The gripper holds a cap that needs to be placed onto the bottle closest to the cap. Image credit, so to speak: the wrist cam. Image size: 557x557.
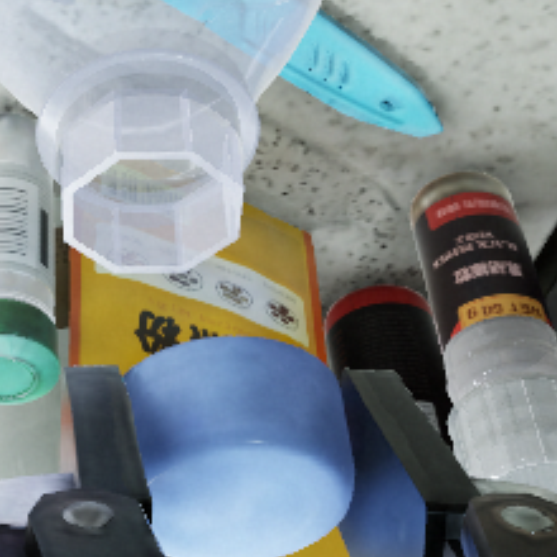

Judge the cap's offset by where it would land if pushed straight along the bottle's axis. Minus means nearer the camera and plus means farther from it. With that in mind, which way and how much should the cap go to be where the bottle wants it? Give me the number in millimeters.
-15.8 mm
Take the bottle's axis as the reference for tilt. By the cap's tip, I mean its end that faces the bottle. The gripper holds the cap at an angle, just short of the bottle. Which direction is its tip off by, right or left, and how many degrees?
Left, 2 degrees
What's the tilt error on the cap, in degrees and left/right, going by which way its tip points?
2° left
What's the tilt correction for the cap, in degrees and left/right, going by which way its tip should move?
2° right
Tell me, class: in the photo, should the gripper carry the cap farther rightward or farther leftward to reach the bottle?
It should carry it farther leftward.
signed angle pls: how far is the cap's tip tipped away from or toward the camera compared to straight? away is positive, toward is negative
+2°
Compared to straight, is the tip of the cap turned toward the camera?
No
